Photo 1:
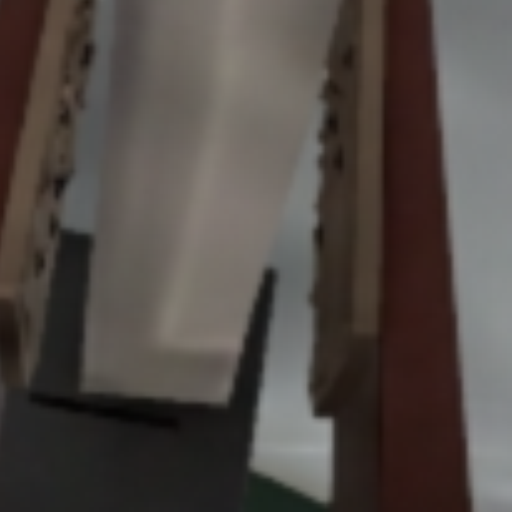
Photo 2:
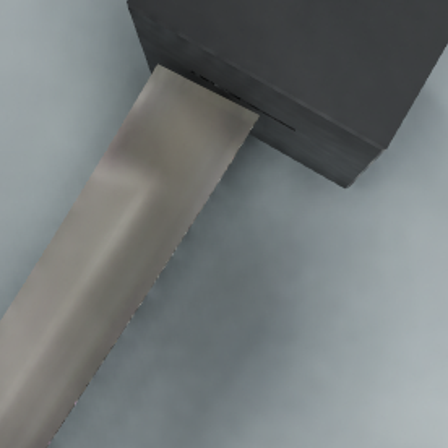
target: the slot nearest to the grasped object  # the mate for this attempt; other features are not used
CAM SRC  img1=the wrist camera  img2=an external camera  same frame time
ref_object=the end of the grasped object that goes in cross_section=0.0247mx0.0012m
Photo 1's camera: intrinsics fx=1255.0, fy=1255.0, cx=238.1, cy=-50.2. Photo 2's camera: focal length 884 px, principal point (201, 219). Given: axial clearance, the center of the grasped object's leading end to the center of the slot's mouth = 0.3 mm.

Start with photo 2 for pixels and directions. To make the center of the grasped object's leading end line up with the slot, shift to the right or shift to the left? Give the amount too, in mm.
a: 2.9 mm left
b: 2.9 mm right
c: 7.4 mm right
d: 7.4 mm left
c
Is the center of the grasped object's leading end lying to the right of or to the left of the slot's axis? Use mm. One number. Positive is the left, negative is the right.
7.4
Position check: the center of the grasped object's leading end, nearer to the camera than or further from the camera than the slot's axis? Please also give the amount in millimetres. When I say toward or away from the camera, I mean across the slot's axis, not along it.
5.0 mm further
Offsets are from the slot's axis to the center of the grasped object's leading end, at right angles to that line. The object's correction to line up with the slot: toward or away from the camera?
Toward
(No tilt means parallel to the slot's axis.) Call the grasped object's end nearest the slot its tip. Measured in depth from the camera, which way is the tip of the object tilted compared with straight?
Toward the camera
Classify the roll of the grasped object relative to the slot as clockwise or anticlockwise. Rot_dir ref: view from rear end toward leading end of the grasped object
Anticlockwise
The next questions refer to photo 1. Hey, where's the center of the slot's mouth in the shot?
(103, 411)
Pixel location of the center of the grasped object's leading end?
(154, 395)
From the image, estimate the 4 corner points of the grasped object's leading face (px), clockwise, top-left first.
(82, 384), (227, 400), (227, 407), (81, 391)
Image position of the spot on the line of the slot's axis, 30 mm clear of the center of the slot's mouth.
(103, 349)
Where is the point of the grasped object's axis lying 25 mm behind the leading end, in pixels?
(162, 339)
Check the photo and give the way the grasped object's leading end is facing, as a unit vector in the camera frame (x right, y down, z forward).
[-0.10, 0.62, 0.77]
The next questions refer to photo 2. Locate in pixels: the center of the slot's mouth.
(242, 100)
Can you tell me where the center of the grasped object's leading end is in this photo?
(209, 87)
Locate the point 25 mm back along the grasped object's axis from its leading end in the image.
(149, 187)
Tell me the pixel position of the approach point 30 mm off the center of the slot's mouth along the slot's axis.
(169, 223)
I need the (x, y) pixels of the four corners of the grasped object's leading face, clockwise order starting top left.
(160, 59), (259, 115), (259, 116), (161, 60)
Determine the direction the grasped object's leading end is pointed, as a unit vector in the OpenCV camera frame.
[0.51, -0.86, 0.03]
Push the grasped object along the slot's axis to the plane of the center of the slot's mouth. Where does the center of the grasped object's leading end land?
(210, 86)
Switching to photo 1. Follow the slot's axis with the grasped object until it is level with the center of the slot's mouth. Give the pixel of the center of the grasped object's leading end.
(154, 396)
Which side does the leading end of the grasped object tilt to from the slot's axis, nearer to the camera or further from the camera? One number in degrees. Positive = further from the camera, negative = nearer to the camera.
-1.8
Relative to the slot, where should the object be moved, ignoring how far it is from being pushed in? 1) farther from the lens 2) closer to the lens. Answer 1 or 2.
2
